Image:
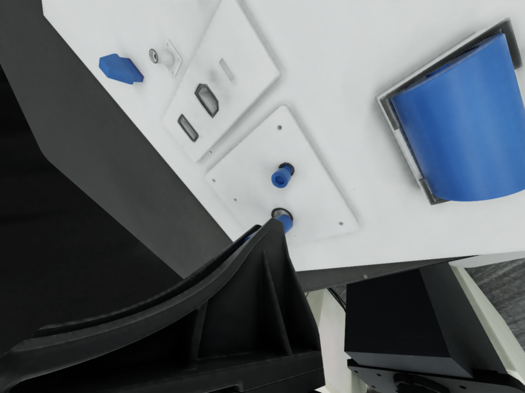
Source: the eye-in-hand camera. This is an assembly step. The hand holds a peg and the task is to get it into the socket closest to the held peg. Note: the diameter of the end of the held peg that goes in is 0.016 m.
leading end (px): (285, 222)
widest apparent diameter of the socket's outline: 18 px
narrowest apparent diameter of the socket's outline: 13 px
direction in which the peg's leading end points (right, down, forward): [0.57, -0.23, 0.79]
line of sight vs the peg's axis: 36°
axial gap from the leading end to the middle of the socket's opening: 5.2 mm
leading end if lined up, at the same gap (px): (280, 220)
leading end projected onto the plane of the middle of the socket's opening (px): (286, 218)
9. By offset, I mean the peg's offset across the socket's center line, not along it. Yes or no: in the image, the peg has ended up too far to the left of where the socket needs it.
No
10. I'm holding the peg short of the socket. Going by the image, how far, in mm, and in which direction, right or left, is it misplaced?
4.8 mm, right
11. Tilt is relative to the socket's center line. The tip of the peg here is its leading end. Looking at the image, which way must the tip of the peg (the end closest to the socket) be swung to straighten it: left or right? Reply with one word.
left
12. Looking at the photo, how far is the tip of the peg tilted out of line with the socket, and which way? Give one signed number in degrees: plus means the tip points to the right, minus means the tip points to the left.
15°
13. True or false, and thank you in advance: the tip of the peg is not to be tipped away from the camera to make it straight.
True
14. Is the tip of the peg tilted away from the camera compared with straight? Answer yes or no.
yes
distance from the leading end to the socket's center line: 5.0 mm
